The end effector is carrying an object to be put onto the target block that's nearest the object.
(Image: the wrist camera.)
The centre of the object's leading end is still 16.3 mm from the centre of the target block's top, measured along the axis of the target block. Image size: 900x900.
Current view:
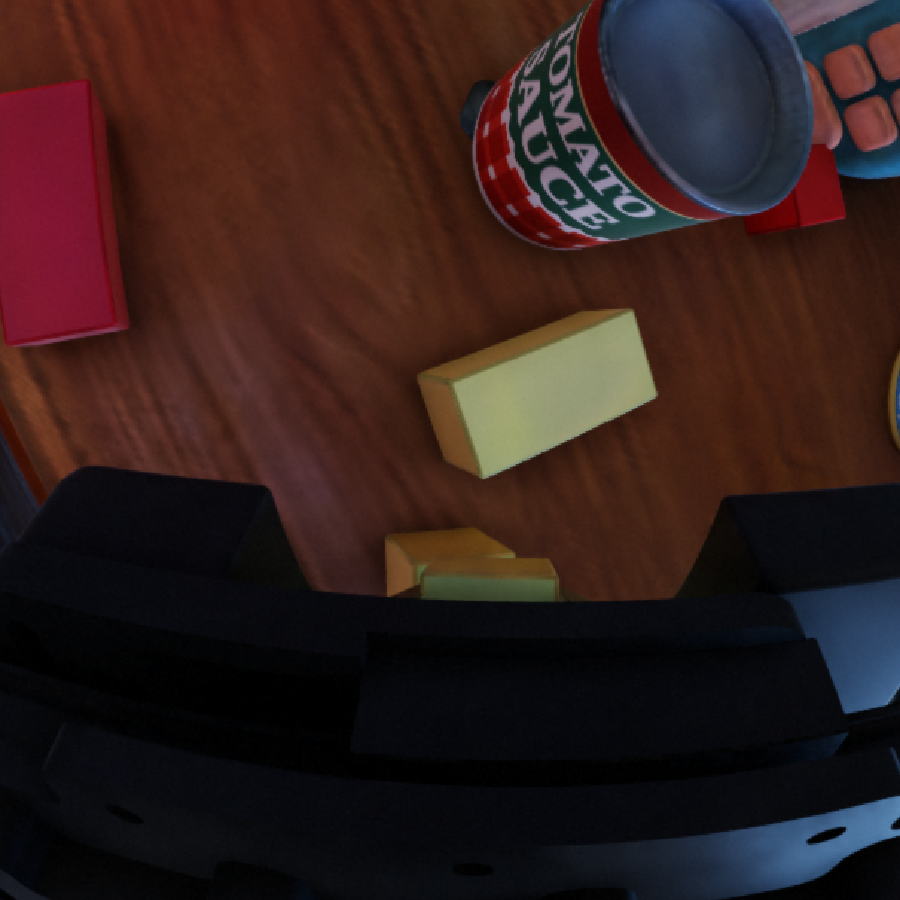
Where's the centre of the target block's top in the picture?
(466, 607)
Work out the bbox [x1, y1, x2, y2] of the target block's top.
[412, 550, 517, 662]
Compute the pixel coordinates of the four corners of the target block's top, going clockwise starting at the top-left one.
(412, 562), (517, 550), (515, 646), (415, 662)
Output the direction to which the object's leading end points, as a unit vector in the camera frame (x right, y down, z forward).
[0.00, 0.26, 0.97]
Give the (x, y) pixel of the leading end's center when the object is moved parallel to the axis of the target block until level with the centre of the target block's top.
(467, 593)
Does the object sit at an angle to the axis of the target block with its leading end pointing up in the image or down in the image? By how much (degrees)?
10° down
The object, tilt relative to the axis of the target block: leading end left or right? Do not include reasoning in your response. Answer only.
Right
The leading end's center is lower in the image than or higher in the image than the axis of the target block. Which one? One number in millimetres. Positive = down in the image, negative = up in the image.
-4
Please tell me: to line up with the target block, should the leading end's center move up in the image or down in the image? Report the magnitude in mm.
4 mm down
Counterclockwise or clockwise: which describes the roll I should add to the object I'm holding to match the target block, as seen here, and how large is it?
Counterclockwise, 3°.
